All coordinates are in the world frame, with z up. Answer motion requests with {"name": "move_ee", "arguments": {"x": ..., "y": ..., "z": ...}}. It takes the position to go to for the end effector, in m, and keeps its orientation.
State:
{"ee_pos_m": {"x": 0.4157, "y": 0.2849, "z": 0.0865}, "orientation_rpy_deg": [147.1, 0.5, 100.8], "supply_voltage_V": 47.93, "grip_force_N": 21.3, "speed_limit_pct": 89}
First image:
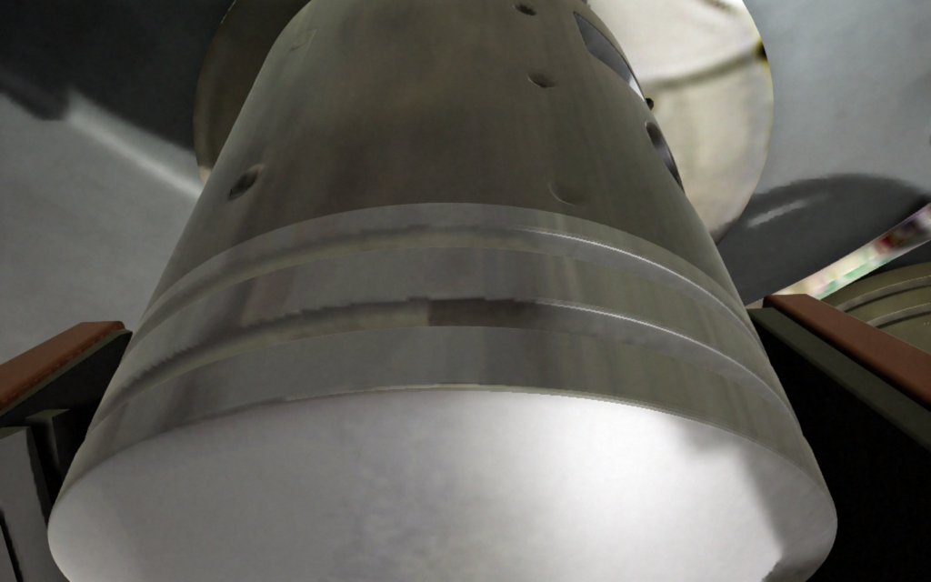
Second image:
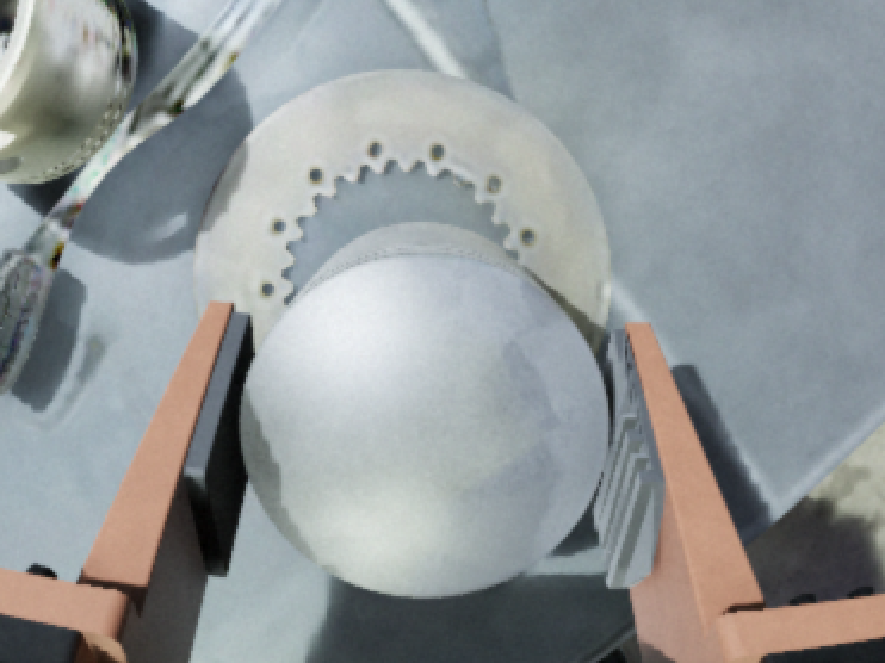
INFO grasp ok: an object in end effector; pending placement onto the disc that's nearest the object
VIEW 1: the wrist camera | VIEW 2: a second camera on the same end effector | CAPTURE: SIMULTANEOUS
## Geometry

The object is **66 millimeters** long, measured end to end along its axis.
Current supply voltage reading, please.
47.93 V
